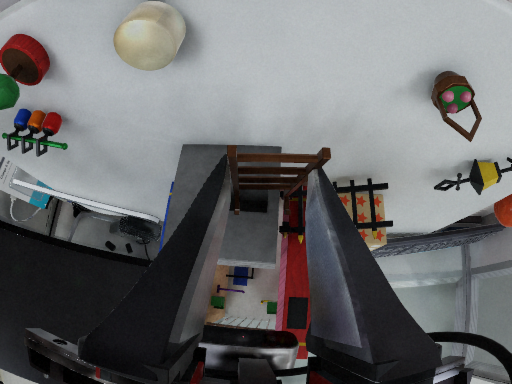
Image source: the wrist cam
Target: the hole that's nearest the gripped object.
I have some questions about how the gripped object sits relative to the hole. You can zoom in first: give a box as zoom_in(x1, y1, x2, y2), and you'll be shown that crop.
zoom_in(150, 20, 360, 230)
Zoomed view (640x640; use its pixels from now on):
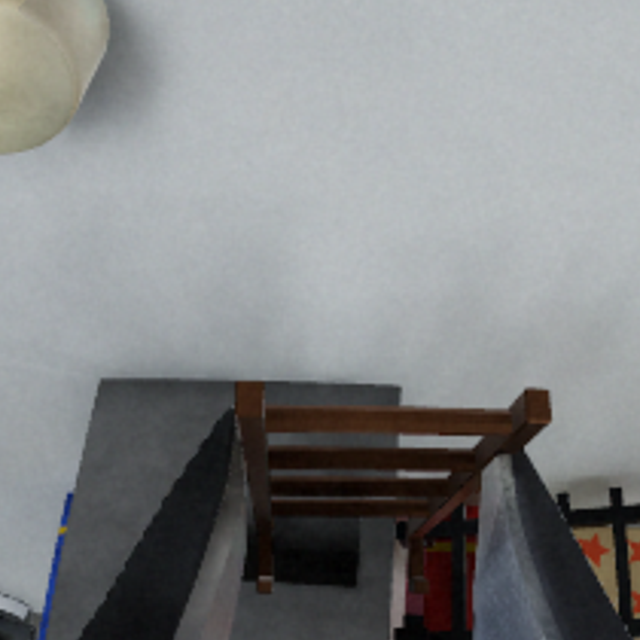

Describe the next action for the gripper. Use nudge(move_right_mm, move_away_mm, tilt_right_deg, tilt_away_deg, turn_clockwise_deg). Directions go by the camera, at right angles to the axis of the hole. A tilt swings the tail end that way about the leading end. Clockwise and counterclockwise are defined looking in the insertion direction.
nudge(-12.3, 10.2, -4, 13, 5)

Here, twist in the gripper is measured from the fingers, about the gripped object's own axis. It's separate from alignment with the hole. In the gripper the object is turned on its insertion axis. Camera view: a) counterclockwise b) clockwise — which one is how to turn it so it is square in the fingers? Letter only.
b
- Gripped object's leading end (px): [340, 556]
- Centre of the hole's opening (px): [279, 544]
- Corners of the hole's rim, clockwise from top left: [207, 503], [361, 511], [356, 587], [196, 577]
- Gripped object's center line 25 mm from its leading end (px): [351, 537]
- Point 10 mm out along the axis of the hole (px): [274, 528]
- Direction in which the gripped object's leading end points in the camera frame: [-0.05, 0.17, 0.98]
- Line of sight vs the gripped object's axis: 9 degrees
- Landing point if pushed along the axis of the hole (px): [342, 574]
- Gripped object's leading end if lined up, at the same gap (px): [273, 525]
